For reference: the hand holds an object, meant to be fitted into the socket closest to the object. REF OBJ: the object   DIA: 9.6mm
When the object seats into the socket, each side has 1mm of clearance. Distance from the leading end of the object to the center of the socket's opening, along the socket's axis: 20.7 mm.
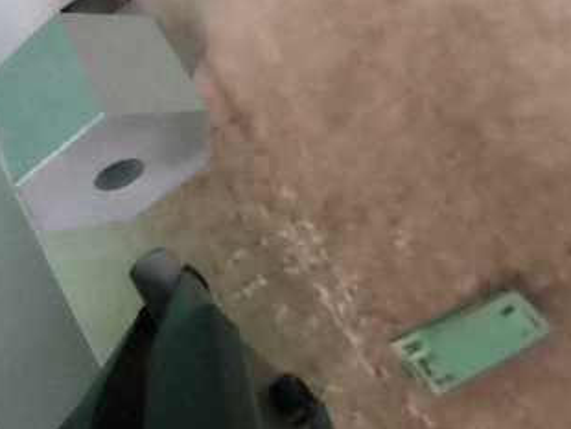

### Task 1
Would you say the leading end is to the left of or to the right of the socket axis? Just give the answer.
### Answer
Left
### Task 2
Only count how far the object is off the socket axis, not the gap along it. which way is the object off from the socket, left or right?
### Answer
left
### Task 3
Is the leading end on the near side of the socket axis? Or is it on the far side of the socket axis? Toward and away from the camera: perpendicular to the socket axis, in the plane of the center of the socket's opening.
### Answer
Near side
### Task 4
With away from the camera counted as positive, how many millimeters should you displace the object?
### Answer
2.4 mm
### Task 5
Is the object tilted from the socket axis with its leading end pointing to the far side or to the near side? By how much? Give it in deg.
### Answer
3.3 degrees to the far side
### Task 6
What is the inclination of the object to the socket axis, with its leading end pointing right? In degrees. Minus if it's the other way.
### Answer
-8.0
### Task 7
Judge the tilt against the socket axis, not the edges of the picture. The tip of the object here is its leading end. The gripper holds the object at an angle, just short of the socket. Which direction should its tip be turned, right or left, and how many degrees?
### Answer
Right, 8.0 degrees
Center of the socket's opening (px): (119,175)
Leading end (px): (149,262)
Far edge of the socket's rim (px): (124,186)
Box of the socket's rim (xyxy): [94, 158, 145, 191]
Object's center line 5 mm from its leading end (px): (163,284)
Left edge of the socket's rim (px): (94,186)
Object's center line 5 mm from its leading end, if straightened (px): (160,286)
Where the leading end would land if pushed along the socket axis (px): (109,173)
